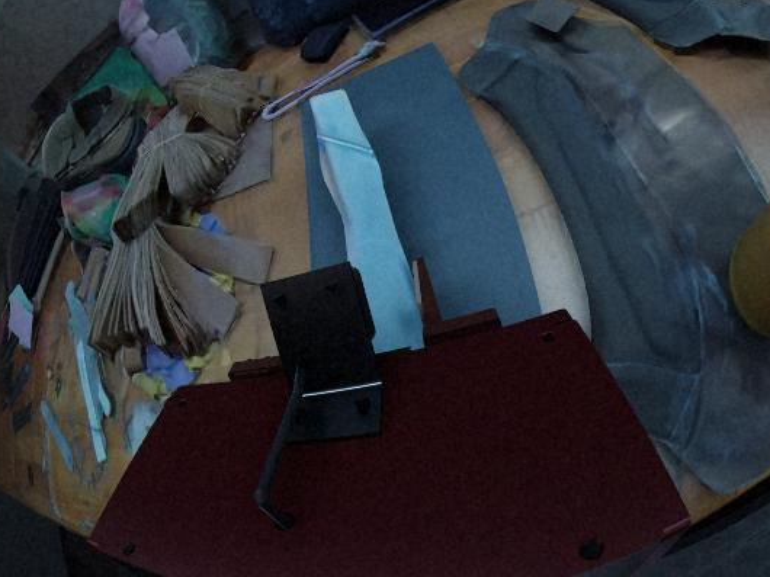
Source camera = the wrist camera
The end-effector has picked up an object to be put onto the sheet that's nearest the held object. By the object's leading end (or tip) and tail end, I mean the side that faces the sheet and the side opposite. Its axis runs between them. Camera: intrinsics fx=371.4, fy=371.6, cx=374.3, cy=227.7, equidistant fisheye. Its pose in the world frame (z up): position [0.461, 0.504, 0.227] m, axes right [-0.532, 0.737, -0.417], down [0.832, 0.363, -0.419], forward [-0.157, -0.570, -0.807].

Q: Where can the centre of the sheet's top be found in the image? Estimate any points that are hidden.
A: [399, 267]
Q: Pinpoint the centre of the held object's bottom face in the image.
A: [374, 265]
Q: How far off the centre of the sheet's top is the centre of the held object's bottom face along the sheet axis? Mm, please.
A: 25.2 mm
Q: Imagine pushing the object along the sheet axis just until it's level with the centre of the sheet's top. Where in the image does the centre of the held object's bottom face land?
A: [392, 279]
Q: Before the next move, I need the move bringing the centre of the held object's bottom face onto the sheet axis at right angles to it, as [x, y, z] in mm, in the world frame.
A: [-8.2, -0.3, 0.0]
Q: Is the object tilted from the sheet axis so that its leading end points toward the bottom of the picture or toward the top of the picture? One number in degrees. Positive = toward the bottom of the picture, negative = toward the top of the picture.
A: -9.5
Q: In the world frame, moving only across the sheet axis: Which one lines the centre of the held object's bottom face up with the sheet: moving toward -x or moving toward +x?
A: -x
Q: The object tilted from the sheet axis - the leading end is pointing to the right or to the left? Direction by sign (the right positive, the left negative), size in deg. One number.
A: -9.9
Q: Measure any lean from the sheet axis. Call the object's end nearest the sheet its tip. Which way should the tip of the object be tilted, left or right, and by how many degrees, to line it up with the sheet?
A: Right, 9.9 degrees
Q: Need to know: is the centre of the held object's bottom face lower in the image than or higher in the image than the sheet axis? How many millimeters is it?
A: Lower, 6.8 mm
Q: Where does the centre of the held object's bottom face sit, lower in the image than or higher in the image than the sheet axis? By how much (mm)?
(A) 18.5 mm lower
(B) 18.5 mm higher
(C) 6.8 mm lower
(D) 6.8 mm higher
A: C
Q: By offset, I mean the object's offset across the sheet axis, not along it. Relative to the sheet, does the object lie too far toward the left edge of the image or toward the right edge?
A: It lies too far toward the left edge.
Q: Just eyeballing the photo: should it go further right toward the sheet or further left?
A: It should go further right.
